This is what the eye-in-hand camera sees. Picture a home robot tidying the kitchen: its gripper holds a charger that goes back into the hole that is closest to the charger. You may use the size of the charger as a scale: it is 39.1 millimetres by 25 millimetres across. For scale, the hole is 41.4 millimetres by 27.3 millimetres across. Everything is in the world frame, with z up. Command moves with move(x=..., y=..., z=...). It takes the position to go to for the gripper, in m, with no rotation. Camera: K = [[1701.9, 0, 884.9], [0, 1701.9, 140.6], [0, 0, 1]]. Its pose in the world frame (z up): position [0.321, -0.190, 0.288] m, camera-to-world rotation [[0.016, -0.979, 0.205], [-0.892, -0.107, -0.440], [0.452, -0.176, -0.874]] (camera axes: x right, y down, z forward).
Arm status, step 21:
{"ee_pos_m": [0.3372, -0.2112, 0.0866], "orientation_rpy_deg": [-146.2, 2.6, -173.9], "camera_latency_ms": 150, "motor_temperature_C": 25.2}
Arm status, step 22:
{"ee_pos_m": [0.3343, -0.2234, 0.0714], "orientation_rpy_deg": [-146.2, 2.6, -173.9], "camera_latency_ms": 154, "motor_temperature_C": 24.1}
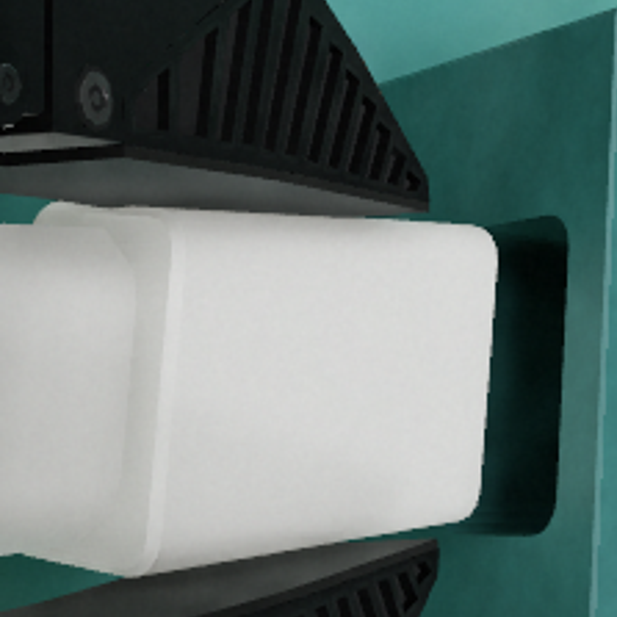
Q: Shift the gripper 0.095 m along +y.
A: move(x=0.3343, y=-0.1284, z=0.0714)
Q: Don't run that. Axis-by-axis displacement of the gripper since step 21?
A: [-0.0029, -0.0122, -0.0152]
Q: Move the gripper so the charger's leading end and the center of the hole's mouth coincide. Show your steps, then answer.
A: Now at [0.3343, -0.2234, 0.0714]
Move by [-0.0012, -0.0088, 0.0085]
x: 0.3343 - 0.0012 = 0.3331
y: -0.2234 - 0.0088 = -0.2322
z: 0.0714 + 0.0085 = 0.0799
Answer: move(x=0.3331, y=-0.2322, z=0.0799)
